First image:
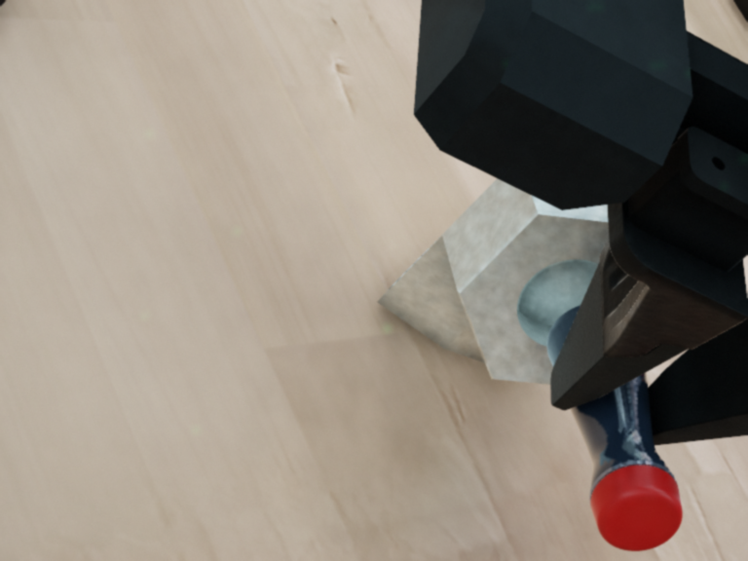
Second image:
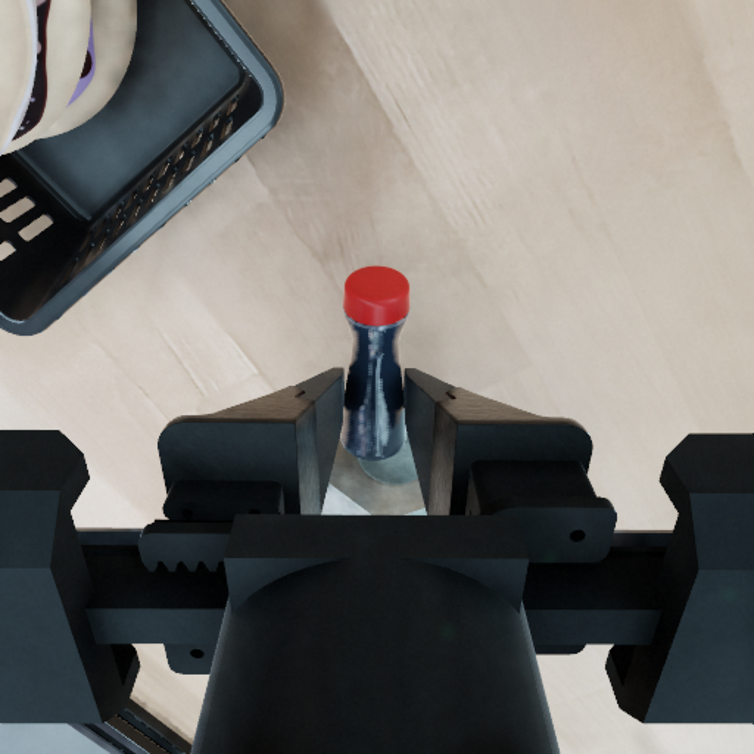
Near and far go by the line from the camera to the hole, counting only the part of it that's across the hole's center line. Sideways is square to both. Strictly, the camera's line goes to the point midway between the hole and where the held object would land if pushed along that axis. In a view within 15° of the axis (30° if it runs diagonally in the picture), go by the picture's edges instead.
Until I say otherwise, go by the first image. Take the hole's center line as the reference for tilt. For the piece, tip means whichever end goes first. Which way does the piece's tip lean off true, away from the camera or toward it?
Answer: Toward

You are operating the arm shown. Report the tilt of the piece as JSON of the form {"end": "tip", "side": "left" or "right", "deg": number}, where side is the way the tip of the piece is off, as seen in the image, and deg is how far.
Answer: {"end": "tip", "side": "right", "deg": 3.9}

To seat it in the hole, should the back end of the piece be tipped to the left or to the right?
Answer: right

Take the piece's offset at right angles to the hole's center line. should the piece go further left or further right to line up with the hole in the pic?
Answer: further left

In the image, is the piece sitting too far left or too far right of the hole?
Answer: Right

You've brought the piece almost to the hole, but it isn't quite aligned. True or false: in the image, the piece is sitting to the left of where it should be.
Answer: False

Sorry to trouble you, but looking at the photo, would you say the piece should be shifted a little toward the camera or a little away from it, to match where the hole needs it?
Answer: toward

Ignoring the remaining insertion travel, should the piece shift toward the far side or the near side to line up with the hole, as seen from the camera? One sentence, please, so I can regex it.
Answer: It should shift toward the near side.

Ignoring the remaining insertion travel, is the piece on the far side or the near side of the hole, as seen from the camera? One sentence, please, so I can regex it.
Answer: It is on the far side.
